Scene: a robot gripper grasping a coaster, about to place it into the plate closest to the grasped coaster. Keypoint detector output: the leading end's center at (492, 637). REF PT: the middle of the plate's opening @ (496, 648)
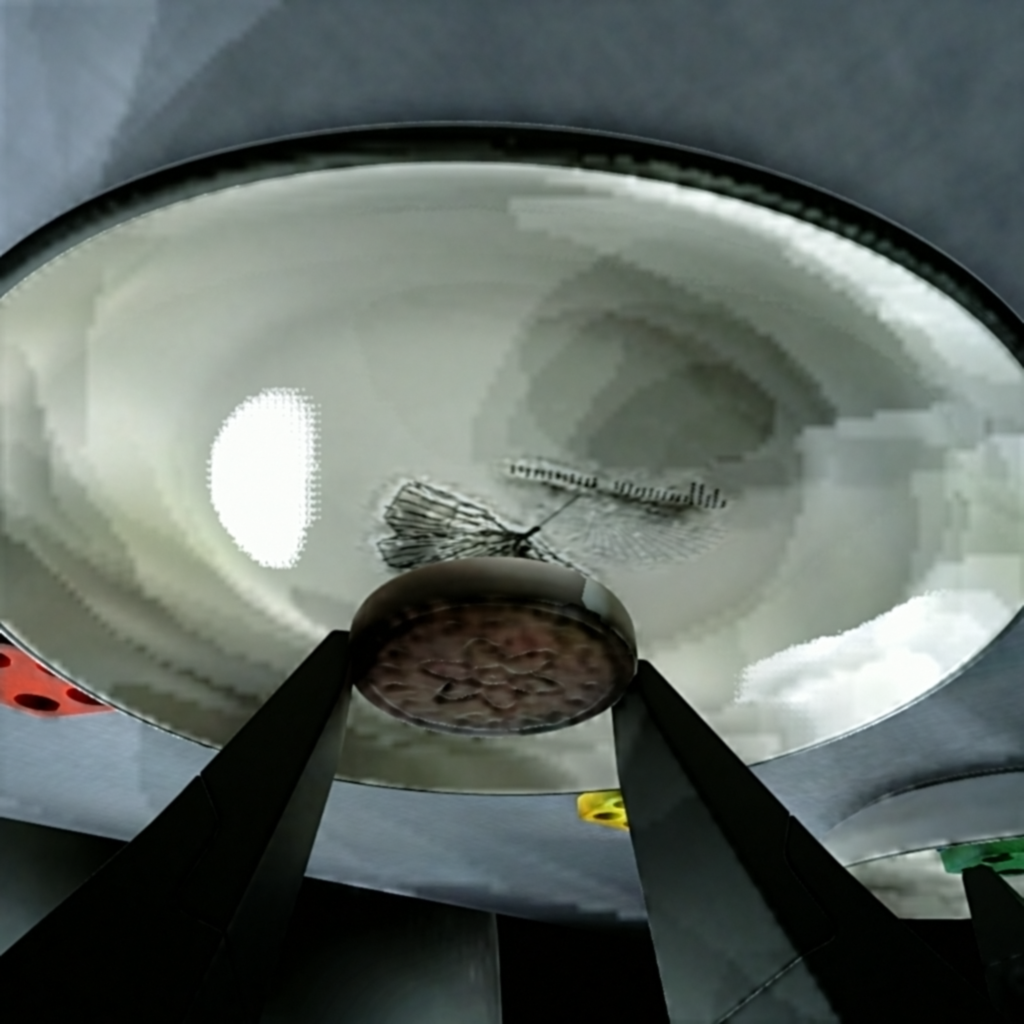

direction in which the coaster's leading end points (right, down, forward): [0.00, -0.73, 0.68]
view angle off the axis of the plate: 63 deg
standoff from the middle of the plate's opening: 2.9 mm
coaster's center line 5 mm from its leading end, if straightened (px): (492, 664)
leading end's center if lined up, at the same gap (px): (496, 663)
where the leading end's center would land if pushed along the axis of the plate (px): (493, 622)

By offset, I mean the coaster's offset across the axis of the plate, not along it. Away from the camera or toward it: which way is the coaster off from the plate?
toward

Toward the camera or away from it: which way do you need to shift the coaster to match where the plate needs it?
Away

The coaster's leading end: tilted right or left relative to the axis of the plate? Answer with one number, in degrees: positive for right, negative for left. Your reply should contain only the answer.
-1

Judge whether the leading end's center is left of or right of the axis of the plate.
left

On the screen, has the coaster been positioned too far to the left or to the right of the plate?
It has been positioned too far to the left.

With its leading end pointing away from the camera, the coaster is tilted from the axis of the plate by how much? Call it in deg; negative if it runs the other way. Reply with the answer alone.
4
